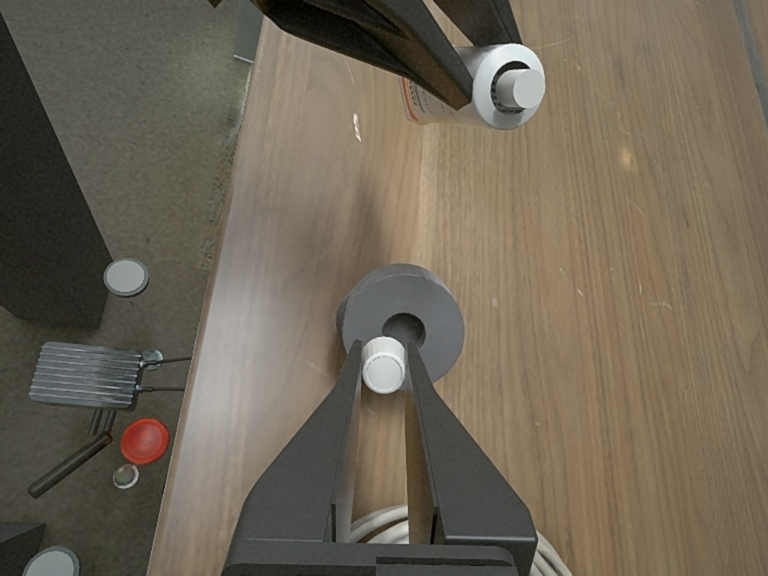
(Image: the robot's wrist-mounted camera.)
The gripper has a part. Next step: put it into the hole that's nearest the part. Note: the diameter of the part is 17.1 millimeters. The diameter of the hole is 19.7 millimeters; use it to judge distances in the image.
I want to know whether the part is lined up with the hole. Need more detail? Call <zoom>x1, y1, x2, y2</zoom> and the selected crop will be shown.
<zoom>330, 280, 480, 430</zoom>
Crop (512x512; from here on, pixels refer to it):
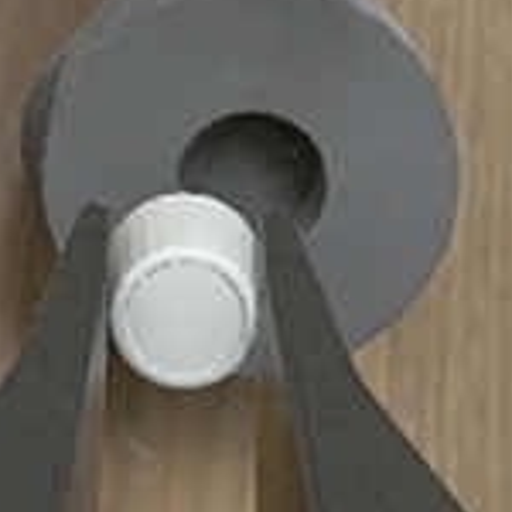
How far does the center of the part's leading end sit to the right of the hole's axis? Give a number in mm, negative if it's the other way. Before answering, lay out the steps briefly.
Leading end at (183,269), hole at (251,185)
Gap along the axis ≈ 35.0 mm
Pushed straight in, it lands at (179,168)
Its miss has a component of 69.7 px to the left
Scale that way ≈ 7.76 px/mm
Offset = 69.7 / 7.76 = 9.0 mm
Final answer: -9.0
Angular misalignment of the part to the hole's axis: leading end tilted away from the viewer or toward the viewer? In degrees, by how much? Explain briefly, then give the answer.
If it were straight, the part would be seen about 22° from end-on
It's seen about 17° from end-on
Its rear end leans 22 - 17 = 5° toward the viewer, so its leading end points away from the viewer
Final answer: 5° away
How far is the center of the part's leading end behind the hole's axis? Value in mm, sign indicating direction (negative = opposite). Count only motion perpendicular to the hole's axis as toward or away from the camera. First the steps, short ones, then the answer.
Leading end at (183,269), hole at (251,185)
Gap along the axis ≈ 35.0 mm
Pushed straight in, it lands at (179,168)
Its miss has a component of 24.9 px toward the viewer
Scale that way ≈ 7.39 px/mm
Offset = 24.9 / 7.39 = 3.4 mm
Final answer: -3.4
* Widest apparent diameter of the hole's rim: 154 px
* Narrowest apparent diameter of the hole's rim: 145 px
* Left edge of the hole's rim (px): (174,193)
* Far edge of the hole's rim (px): (258,257)
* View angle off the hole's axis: 19°
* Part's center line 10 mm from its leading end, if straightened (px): (184,305)
